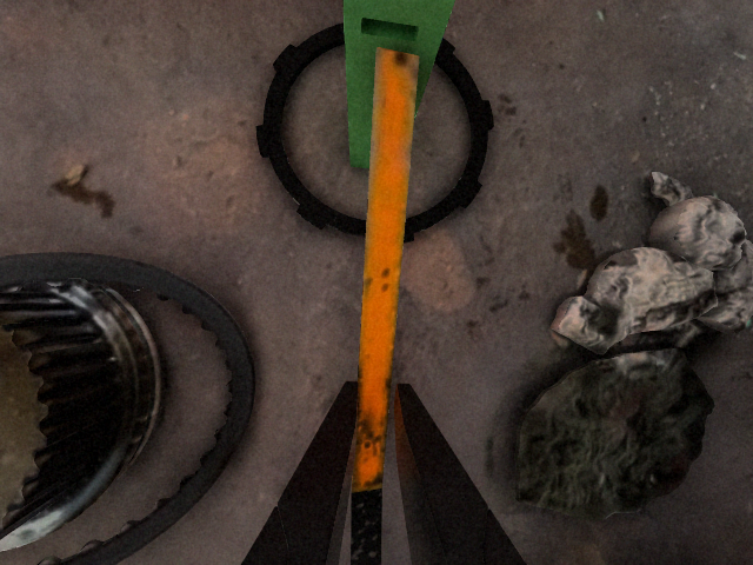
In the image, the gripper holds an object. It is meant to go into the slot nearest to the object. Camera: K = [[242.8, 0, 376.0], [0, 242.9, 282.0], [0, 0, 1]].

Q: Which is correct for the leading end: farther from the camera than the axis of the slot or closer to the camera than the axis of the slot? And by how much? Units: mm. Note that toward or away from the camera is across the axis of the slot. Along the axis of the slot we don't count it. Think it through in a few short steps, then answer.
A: Leading end at (398, 51), slot at (389, 30)
Gap along the axis ≈ 2.9 mm
Pushed straight in, it lands at (398, 41)
Its miss has a component of 10.7 px farther from the camera
Scale that way ≈ 4.22 px/mm
Offset = 10.7 / 4.22 = 2.5 mm
=> Farther, 2.5 mm
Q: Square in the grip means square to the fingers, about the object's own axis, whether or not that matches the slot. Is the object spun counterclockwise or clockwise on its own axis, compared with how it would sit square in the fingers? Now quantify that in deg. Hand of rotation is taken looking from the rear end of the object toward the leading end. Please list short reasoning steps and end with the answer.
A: Across its leading end, its midline runs from (376, 47) to (419, 56)
Square in the fingers, that would run from (376, 49) to (420, 54)
So it's rolled about 9° clockwise
=> Clockwise, 9 deg
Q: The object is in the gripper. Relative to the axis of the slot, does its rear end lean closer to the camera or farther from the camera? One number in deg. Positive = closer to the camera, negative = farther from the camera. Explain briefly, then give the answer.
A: If it were straight, the object would be seen about 43° from end-on
It's seen about 57° from end-on
Its rear end leans 57 - 43 = 14° farther from the camera, so its leading end points closer to the camera
=> -14
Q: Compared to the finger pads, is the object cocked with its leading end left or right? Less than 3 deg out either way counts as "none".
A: none
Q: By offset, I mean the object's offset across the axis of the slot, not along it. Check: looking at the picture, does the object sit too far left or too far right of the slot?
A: Too far right
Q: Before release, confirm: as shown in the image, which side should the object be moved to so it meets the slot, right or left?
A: Left
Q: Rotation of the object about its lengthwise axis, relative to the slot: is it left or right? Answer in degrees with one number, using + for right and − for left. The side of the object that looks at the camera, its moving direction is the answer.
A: 7
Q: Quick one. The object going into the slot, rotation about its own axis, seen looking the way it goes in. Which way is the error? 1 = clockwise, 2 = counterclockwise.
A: 1
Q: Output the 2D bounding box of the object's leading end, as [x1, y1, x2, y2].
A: [376, 45, 419, 57]
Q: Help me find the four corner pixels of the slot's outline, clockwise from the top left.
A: (361, 17), (419, 26), (415, 41), (361, 33)
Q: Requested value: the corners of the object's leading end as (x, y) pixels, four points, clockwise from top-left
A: (377, 45), (419, 55), (418, 57), (376, 48)
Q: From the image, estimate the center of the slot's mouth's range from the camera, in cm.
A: 8.7 cm
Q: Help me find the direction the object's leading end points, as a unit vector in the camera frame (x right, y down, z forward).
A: [0.06, -0.98, -0.18]
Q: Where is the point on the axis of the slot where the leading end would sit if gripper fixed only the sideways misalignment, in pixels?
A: (388, 41)
